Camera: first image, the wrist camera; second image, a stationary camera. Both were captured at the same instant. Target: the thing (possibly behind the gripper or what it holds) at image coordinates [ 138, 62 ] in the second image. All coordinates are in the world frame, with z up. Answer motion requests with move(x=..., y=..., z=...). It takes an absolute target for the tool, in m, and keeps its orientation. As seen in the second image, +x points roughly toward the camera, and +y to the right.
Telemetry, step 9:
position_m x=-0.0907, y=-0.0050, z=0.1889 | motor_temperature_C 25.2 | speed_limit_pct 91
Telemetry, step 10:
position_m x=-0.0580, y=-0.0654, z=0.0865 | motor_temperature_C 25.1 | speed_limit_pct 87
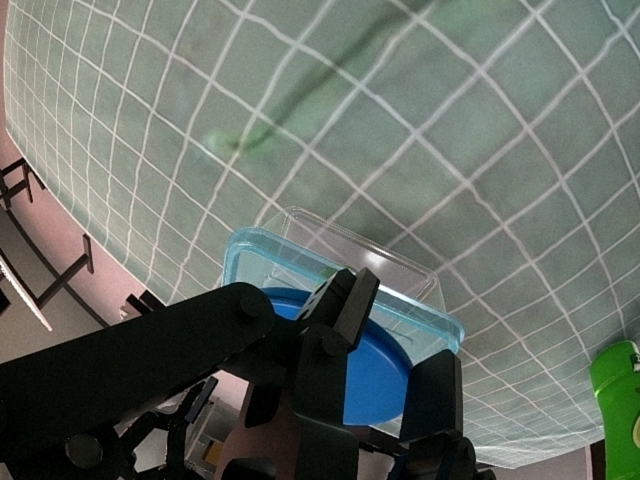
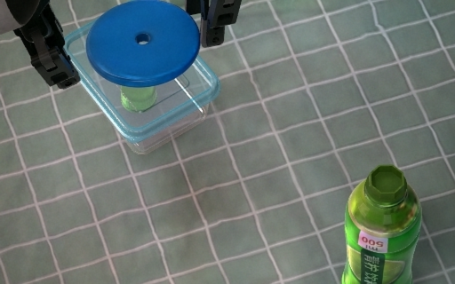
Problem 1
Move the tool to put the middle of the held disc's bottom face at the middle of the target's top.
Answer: move(x=-0.0524, y=-0.0713, z=0.0683)
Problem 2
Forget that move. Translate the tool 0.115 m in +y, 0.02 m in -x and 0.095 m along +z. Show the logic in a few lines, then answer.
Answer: Now at x=-0.0580, y=-0.0654, z=0.0865
Move by x=-0.0200, y=0.1150, z=0.0950
x: -0.0580 - 0.0200 = -0.0780
y: -0.0654 + 0.1150 = 0.0496
z: 0.0865 + 0.0950 = 0.1815
So: move(x=-0.0780, y=0.0496, z=0.1815)
